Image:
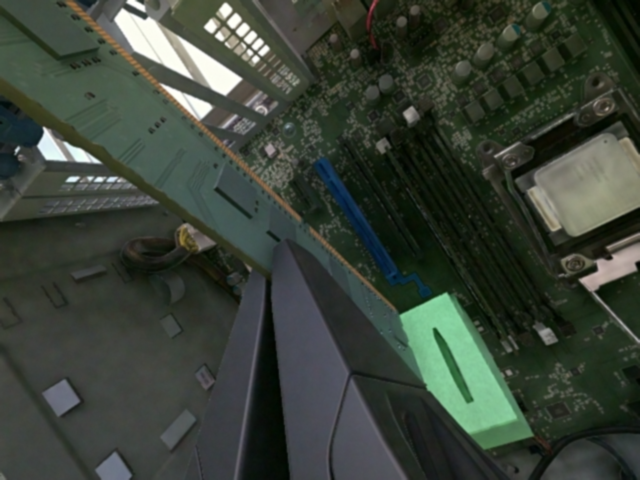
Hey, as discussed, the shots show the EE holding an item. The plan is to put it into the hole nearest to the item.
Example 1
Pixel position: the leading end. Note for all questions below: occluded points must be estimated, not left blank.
(409, 344)
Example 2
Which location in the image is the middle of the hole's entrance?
(450, 361)
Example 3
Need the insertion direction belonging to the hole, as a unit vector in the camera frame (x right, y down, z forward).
[0.60, 0.57, 0.57]
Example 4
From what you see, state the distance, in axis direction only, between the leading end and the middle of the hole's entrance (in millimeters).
25
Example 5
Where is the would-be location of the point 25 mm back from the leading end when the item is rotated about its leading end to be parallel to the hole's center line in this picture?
(377, 317)
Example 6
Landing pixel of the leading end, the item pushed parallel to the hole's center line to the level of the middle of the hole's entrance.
(433, 365)
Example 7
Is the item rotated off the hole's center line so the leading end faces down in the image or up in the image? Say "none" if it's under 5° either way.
none
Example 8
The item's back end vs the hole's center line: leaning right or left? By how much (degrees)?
1° left
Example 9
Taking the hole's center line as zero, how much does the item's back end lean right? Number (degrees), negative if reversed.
-1
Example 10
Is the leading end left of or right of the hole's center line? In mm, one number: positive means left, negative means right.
7
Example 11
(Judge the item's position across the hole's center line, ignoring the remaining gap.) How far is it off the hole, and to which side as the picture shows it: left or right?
7 mm to the left
